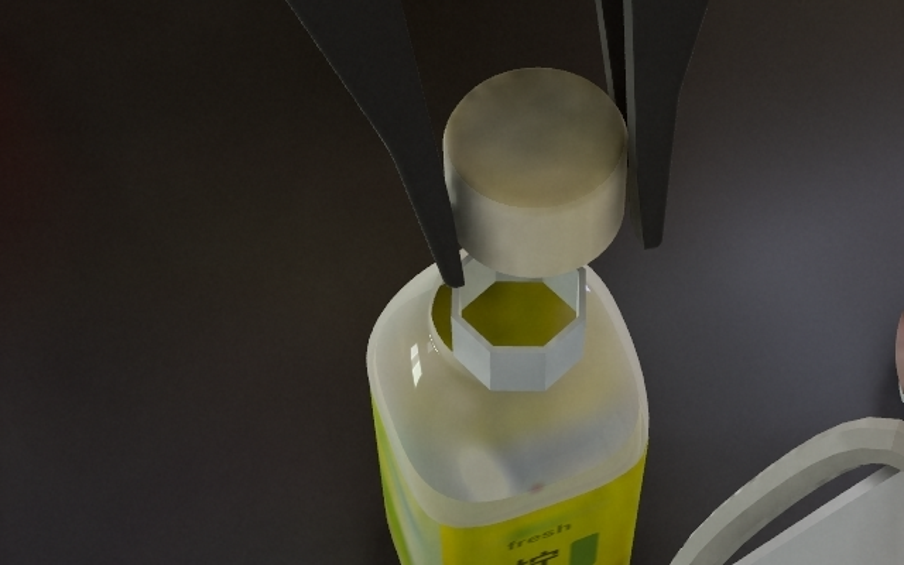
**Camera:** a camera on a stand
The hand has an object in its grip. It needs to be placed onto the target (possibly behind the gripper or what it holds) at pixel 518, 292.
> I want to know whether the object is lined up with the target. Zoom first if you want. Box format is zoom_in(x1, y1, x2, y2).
zoom_in(310, 120, 640, 450)
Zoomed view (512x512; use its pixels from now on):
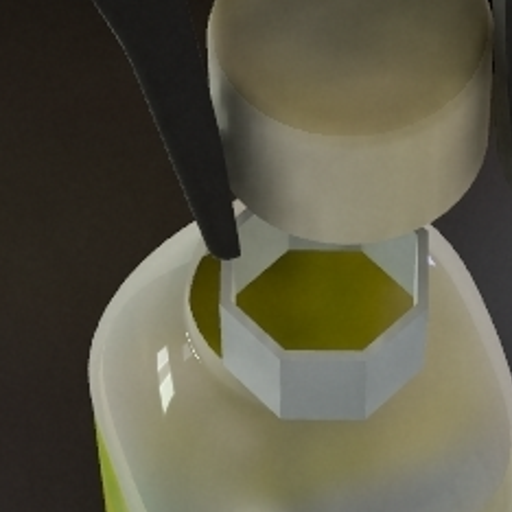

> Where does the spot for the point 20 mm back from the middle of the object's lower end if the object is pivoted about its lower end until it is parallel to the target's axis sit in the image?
(351, 43)

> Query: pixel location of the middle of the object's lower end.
(350, 130)

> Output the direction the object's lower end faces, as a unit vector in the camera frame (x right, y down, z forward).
[0.04, 0.57, 0.82]

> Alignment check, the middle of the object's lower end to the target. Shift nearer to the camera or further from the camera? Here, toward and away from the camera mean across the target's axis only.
Nearer

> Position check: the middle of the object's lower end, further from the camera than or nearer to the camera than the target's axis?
Further

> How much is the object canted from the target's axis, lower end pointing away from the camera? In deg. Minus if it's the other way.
-6

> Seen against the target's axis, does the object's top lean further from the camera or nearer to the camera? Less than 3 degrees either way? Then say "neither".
Further

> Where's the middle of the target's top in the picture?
(323, 267)

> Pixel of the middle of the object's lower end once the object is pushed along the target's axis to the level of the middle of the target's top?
(348, 226)

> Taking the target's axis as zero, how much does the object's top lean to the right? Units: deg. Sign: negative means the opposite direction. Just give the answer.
-1

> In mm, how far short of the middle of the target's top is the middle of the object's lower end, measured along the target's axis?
24.4 mm
